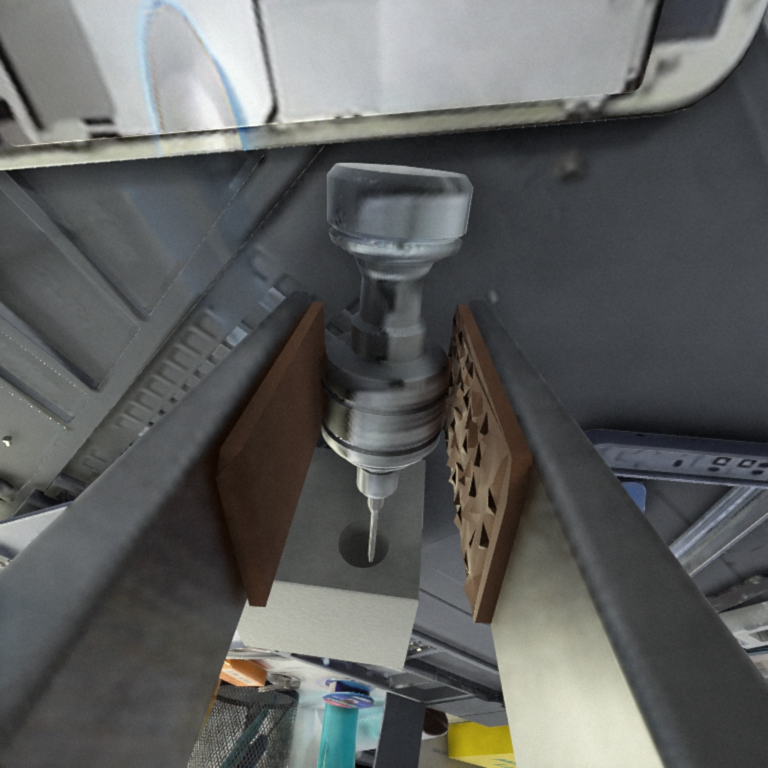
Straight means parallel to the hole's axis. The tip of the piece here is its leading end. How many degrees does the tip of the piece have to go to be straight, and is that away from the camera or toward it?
11.7°, away from the camera
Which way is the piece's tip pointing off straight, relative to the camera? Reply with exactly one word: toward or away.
toward
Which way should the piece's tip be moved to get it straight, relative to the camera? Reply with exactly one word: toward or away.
away
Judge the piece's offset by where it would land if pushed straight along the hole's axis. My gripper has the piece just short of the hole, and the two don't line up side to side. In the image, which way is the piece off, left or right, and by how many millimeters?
Right, 2.0 mm
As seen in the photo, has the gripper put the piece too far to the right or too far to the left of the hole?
It has put it too far to the right.
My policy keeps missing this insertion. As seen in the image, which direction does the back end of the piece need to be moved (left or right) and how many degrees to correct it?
Left, 1.8 degrees
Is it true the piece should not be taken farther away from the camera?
No
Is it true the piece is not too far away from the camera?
Yes
